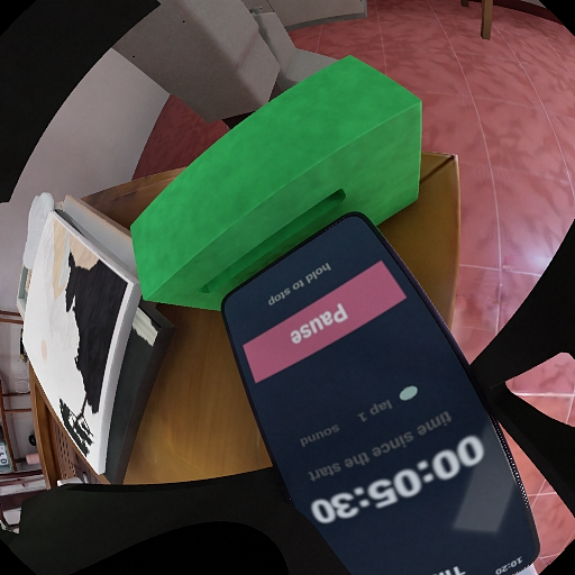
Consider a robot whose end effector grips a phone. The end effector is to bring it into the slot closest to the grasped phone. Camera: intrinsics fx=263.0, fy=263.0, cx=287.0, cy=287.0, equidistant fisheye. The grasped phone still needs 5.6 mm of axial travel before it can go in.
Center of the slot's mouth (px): (267, 245)
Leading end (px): (286, 257)
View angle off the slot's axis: 61°
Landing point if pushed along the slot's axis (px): (281, 247)
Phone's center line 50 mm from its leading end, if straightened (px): (340, 359)
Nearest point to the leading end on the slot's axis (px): (273, 255)
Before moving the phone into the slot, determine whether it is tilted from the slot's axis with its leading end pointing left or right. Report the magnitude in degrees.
Right, 2°
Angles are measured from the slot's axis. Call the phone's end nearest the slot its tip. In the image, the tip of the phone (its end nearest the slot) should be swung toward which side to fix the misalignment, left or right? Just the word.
left
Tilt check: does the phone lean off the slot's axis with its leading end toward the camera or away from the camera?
Away
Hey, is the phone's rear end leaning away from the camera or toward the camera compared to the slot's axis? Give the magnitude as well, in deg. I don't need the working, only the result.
Toward, 12°
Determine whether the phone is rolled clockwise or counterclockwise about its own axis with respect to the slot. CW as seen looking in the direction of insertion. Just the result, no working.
Clockwise
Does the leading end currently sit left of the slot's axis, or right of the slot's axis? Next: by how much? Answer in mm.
Right, 4.8 mm
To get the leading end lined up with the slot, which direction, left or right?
Left
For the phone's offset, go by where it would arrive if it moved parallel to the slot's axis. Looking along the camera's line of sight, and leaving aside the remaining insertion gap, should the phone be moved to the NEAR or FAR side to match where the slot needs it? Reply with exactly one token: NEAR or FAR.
NEAR
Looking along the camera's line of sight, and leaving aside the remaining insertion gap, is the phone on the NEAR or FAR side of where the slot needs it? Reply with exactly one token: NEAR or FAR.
FAR
